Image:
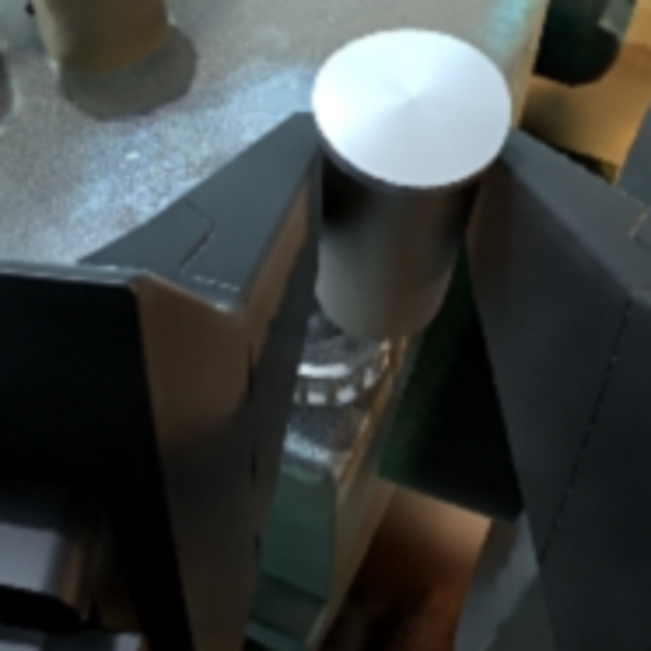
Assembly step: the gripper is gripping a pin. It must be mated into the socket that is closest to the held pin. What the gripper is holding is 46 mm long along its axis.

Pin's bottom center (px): (379, 283)
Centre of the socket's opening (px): (320, 312)
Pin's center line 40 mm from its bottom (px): (407, 130)
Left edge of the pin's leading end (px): (315, 280)
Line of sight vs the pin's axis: 26°
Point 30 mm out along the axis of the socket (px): (319, 207)
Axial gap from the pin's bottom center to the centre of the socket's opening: 12 mm
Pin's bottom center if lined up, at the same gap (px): (319, 274)
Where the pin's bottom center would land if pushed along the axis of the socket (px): (375, 320)
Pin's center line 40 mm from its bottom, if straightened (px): (398, 105)
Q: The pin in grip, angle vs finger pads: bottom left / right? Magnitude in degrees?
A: 0°
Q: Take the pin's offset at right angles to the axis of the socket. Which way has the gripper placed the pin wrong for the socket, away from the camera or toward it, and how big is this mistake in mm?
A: Toward the camera, 1 mm.
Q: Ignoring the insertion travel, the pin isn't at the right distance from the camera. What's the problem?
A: It's too close to the camera.
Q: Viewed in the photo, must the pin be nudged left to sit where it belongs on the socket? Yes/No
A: Yes
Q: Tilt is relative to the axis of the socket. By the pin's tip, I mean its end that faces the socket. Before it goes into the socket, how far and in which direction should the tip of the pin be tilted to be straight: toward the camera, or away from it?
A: 5° toward the camera
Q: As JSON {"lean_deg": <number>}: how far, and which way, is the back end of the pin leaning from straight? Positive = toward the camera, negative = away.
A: {"lean_deg": 5}
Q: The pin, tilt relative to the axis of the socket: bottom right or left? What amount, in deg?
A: Left, 1°
